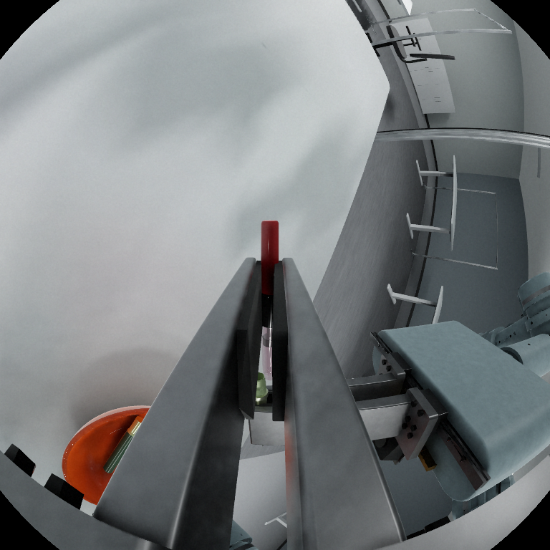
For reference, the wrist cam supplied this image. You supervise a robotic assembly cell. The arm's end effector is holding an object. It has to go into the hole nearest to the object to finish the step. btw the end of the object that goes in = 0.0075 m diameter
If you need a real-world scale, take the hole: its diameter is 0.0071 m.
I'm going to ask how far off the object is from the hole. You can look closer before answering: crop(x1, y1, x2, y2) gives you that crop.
crop(220, 310, 330, 420)
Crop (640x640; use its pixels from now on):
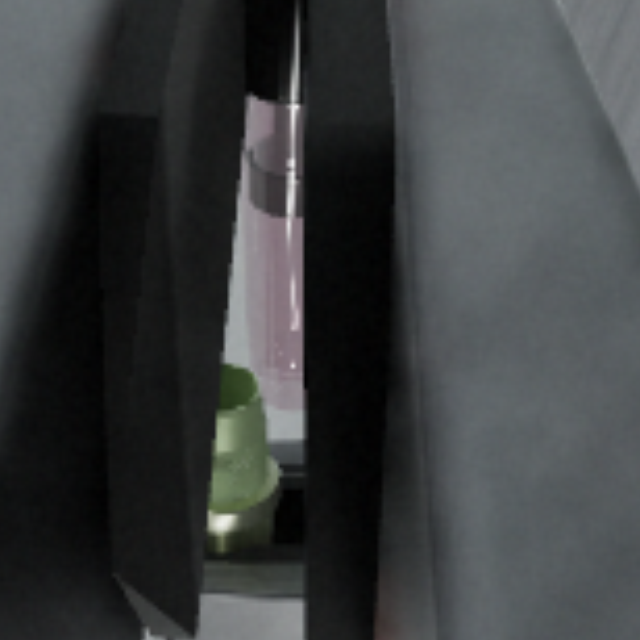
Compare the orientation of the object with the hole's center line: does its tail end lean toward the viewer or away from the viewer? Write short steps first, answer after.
Leading end at [292, 389]
30 mm back along its center line: [290, 72]
If it were straight, that would be at [292, 54]
The difference has a component of 15.5 px toward the viewer
At about 5.57 px/mm, that's 15.5 / 5.57 = 2.8 mm
Its tail end leans asin(2.8 / 30) = 5° that way, so its leading end points away from the viewer
Answer: toward
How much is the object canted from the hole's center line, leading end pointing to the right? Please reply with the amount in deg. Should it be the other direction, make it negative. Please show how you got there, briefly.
Leading end at [292, 389]
30 mm back along its center line: [290, 72]
If it were straight, that would be at [292, 54]
The difference has a component of 3.4 px to the left
At about 13.94 px/mm, that's 3.4 / 13.94 = 0.2 mm
Its tail end leans asin(0.2 / 30) = 0° that way
Answer: 0
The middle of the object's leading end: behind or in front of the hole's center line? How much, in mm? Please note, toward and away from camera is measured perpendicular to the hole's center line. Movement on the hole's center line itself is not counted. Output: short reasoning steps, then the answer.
Leading end at [292, 389], hole at [216, 387]
Gap along the axis ≈ 5.8 mm
Pushed straight in, it lands at [293, 443]
Its miss has a component of 56.8 px toward the viewer
Scale that way ≈ 6.96 px/mm
Offset = 56.8 / 6.96 = 8.2 mm
Answer: 8.2 mm in front
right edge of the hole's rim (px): [257, 387]
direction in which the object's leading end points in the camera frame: [0.00, 0.95, 0.31]
